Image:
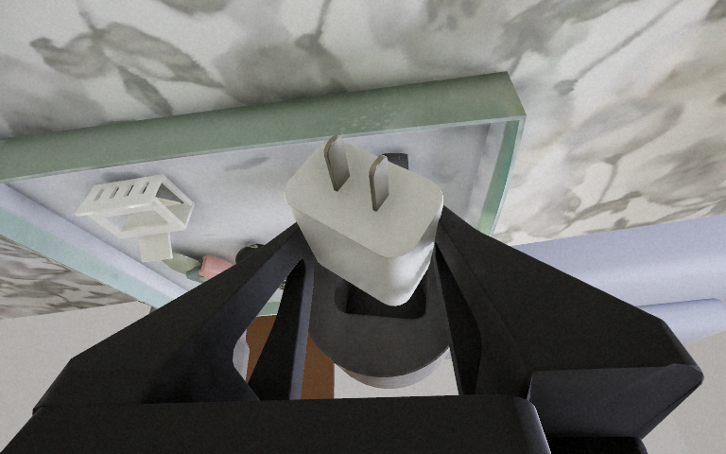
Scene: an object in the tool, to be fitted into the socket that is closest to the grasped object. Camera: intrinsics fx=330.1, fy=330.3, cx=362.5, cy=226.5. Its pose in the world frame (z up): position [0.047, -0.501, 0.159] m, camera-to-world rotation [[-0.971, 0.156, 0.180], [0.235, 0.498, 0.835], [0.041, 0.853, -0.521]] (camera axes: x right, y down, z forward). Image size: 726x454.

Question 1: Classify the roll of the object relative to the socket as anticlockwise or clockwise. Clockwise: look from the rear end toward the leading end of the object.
Clockwise

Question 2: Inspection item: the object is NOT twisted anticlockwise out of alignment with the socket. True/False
True

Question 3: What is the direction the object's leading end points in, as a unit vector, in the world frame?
[0.15, 0.99, -0.04]

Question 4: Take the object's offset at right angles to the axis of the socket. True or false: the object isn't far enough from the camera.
False

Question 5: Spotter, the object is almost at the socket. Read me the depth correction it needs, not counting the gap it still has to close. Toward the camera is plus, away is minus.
+1.1 mm

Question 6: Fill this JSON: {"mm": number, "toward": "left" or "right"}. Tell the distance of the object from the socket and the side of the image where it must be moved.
{"mm": 1.8, "toward": "right"}

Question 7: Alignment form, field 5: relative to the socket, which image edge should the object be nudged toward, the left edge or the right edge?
Right edge

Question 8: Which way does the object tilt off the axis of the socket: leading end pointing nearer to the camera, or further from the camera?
Further

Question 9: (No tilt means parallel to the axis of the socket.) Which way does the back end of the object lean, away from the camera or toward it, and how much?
Toward the camera, 2.3 degrees.

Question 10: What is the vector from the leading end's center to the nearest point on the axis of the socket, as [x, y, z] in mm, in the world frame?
[-2.0, 0.2, 0.9]

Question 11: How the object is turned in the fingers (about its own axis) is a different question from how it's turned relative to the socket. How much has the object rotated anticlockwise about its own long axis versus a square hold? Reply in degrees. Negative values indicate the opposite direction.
-34.5

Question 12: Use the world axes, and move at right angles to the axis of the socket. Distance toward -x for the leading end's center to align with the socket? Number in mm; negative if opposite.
2.0
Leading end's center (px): (371, 256)
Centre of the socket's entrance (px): (381, 286)
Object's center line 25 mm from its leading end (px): (366, 223)
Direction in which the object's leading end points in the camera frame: [0.09, 0.48, 0.87]
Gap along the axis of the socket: 29.6 mm
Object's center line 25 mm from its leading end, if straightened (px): (364, 221)
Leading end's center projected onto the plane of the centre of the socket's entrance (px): (377, 284)
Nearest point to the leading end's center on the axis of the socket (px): (376, 257)
